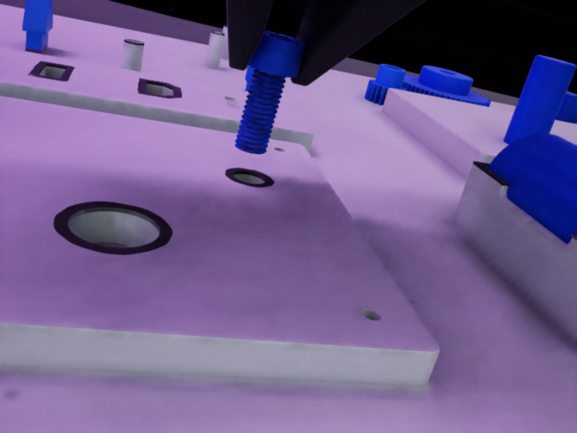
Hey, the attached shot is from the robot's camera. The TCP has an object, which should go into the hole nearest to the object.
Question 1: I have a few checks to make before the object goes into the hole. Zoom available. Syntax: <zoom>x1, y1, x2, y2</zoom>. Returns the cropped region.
<zoom>130, 20, 350, 240</zoom>
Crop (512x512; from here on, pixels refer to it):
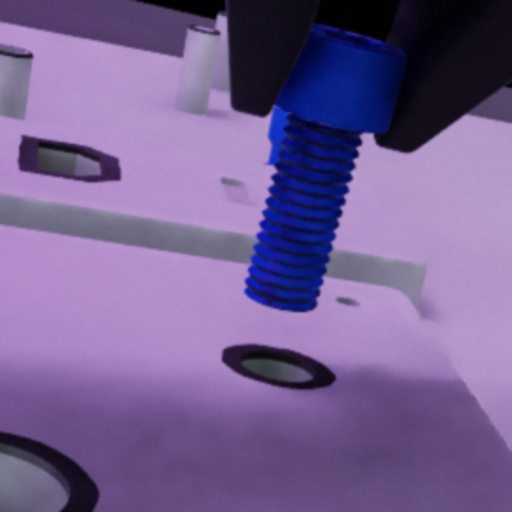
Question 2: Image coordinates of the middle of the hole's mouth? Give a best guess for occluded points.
(277, 366)
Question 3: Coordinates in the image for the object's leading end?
(279, 298)
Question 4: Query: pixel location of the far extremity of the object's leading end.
(282, 288)
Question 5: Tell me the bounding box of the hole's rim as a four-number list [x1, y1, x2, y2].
[239, 351, 316, 381]
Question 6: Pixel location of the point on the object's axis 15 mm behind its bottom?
(311, 163)
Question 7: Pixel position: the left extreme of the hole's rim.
(239, 357)
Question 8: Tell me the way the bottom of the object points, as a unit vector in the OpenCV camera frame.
[-0.25, 0.90, 0.37]
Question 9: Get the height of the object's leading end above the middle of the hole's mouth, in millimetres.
9
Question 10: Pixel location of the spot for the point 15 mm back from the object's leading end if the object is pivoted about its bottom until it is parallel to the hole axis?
(307, 162)
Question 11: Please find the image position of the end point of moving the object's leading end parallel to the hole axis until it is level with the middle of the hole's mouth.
(264, 371)
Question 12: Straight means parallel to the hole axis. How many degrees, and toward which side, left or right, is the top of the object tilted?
2 degrees, right
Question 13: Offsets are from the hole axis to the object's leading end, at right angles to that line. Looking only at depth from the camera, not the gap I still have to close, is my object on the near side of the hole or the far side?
It's on the near side.
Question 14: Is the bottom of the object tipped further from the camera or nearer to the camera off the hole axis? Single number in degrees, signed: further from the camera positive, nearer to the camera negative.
-1
